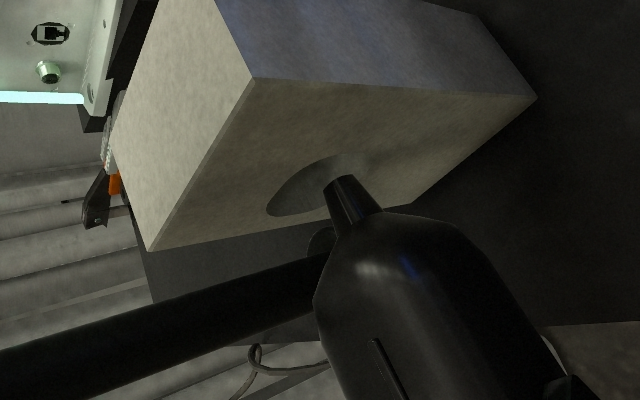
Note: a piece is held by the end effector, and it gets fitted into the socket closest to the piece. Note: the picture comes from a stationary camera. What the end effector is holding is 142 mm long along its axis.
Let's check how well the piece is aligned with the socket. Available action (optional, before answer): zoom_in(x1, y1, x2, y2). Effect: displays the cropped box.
zoom_in(130, 20, 510, 400)
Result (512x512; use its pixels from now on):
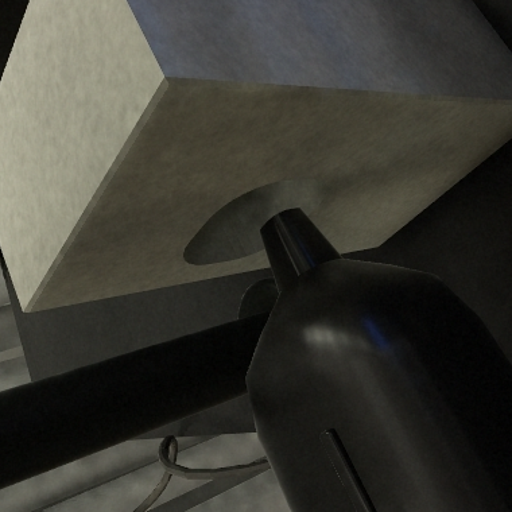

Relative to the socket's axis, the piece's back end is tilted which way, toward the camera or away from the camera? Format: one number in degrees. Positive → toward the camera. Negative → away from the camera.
-1

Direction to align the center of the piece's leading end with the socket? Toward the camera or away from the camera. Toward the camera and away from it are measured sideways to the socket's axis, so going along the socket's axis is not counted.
away

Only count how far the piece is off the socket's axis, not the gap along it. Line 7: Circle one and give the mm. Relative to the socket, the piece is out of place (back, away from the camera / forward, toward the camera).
Forward, toward the camera, 2 mm
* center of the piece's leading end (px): (280, 220)
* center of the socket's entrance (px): (256, 224)
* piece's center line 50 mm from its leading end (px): (403, 443)
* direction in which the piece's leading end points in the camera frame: [-0.44, -0.84, 0.32]
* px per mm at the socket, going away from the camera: 1.7
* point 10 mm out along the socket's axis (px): (276, 263)
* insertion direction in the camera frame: [-0.43, -0.84, 0.34]
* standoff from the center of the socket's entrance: 3 mm
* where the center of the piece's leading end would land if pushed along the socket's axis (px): (274, 210)
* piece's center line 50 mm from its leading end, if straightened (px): (399, 445)
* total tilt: 1°
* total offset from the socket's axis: 5 mm
